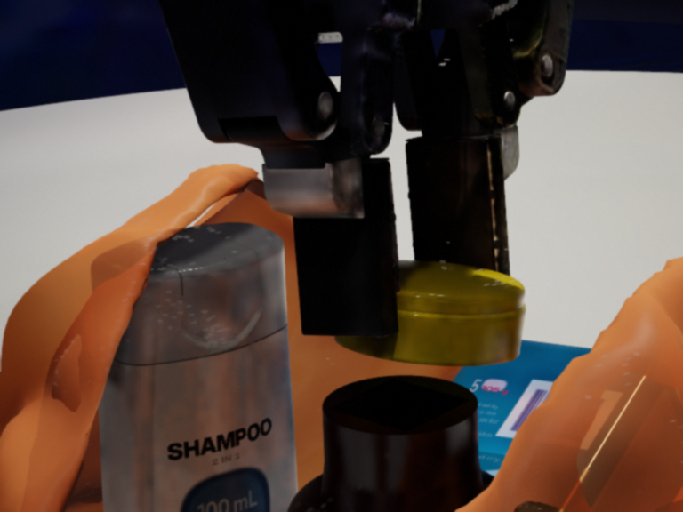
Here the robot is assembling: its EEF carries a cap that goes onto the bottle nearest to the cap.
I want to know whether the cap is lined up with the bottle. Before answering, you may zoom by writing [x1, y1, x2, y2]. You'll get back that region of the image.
[280, 190, 590, 500]
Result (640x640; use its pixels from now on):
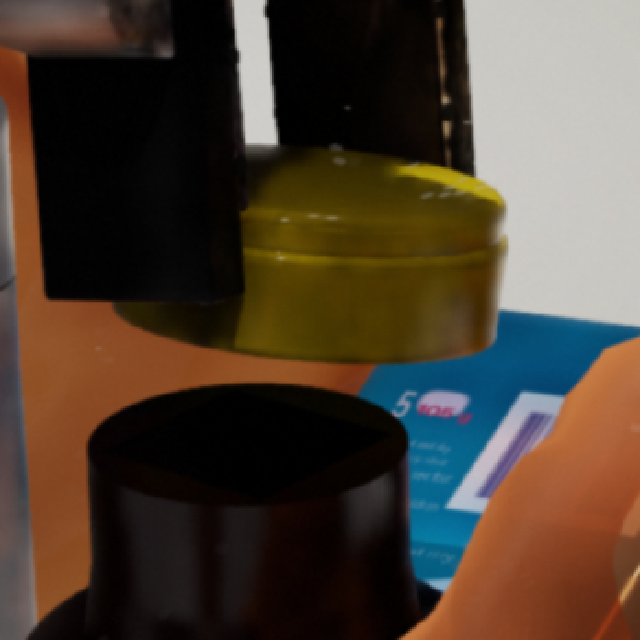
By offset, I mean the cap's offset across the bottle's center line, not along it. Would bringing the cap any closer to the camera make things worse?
No
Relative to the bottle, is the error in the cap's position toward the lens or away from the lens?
Away from the lens
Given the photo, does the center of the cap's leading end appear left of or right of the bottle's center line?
Right
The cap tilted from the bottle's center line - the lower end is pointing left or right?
Left
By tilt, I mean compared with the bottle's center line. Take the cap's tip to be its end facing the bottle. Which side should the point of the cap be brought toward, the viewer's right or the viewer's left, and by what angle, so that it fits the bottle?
The viewer's right, 6°
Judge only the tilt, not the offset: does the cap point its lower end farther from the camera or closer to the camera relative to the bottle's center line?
Closer
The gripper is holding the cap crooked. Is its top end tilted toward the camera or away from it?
away
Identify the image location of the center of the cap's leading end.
(303, 320)
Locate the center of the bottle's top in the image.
(248, 442)
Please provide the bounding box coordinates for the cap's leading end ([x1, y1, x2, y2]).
[112, 278, 495, 364]
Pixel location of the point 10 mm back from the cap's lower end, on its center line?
(311, 226)
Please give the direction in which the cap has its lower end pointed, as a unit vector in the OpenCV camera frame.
[-0.08, 0.98, 0.18]
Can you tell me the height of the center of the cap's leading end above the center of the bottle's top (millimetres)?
6.9
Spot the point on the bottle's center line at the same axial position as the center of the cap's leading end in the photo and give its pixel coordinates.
(246, 379)
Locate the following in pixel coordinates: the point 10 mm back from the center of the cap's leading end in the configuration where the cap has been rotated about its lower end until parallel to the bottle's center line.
(301, 230)
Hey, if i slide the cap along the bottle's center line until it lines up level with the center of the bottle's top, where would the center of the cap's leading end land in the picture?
(305, 382)
